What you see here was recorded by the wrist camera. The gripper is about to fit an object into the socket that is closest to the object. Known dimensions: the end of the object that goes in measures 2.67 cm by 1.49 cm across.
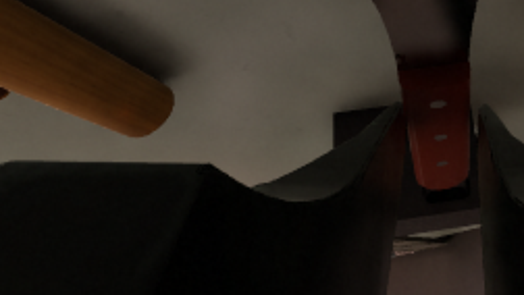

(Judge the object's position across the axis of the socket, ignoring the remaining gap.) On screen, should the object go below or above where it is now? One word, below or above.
above
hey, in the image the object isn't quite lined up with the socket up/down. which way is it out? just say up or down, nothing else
down
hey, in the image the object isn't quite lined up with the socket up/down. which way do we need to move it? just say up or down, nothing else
up
